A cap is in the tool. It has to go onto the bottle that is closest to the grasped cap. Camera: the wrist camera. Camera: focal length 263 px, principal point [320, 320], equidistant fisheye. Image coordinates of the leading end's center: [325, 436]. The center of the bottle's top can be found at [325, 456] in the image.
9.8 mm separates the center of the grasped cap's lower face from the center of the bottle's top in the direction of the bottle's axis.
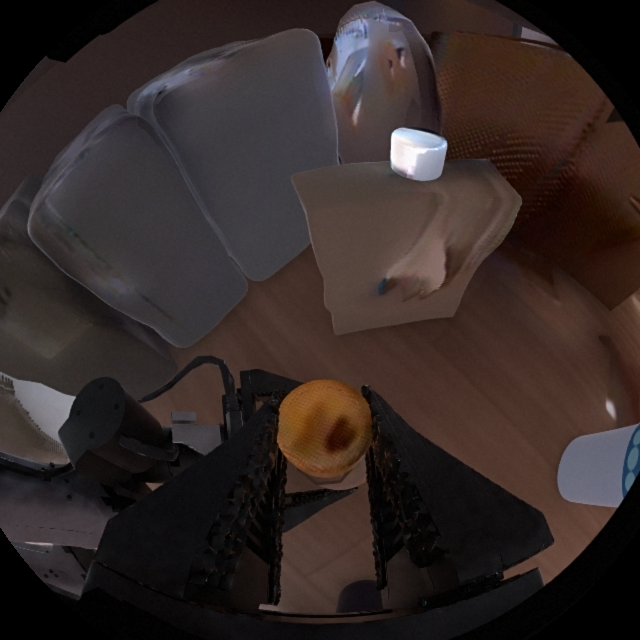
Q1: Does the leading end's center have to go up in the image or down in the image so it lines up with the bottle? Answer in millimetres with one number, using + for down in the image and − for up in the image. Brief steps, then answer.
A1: Leading end at [325, 436], bottle at [325, 456]
Gap along the axis ≈ 9.8 mm
Pushed straight on, it lands at [328, 436]
Its miss has a component of 19.8 px up in the image
Scale that way ≈ 2.34 px/mm
Offset = 19.8 / 2.34 = 8.5 mm
=> +8.5
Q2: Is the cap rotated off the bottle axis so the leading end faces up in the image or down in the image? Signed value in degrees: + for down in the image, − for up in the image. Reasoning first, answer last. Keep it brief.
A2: Leading end at [325, 436]
10 mm back along its center line: [324, 430]
If it were straight, that would be at [321, 437]
The difference has a component of 6.7 px up in the image
At about 2.85 px/mm, that's 6.7 / 2.85 = 2.4 mm
Its back end leans asin(2.4 / 10) = 14° that way, so its leading end points down in the image
=> +14
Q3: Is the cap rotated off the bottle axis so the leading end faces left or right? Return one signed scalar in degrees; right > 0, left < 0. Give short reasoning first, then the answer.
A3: Leading end at [325, 436]
10 mm back along its center line: [324, 430]
If it were straight, that would be at [321, 437]
The difference has a component of 2.9 px right
At about 2.91 px/mm, that's 2.9 / 2.91 = 1.0 mm
Its back end leans asin(1.0 / 10) = 6° that way, so its leading end points left
=> -6
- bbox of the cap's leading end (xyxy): [283, 398, 367, 477]
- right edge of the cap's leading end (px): [367, 436]
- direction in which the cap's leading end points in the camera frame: [0.04, 0.62, 0.79]
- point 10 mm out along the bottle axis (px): [321, 458]
